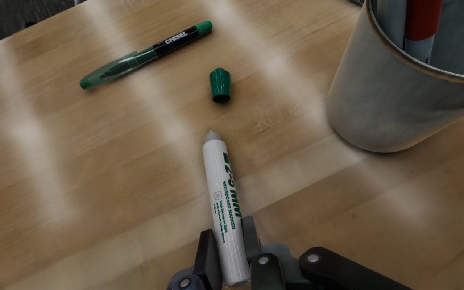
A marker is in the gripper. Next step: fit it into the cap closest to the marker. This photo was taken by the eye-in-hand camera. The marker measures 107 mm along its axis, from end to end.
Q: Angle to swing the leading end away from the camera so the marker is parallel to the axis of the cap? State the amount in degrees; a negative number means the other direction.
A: -17
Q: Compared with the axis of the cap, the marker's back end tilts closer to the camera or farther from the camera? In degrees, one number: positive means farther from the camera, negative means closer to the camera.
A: -17
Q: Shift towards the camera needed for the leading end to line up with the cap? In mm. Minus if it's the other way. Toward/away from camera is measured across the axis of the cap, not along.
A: 2
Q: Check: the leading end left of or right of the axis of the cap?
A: Left
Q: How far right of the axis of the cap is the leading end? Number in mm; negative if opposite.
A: -10
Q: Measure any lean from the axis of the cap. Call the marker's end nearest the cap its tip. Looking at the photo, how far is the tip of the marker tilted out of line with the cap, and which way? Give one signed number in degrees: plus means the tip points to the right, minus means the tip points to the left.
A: -7°
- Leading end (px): (210, 130)
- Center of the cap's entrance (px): (221, 99)
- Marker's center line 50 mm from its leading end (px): (221, 187)
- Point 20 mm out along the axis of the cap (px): (223, 121)
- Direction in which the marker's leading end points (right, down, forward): [-0.20, -0.79, 0.59]
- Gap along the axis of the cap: 26 mm
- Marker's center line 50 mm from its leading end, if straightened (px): (214, 195)
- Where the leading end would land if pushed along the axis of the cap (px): (209, 101)
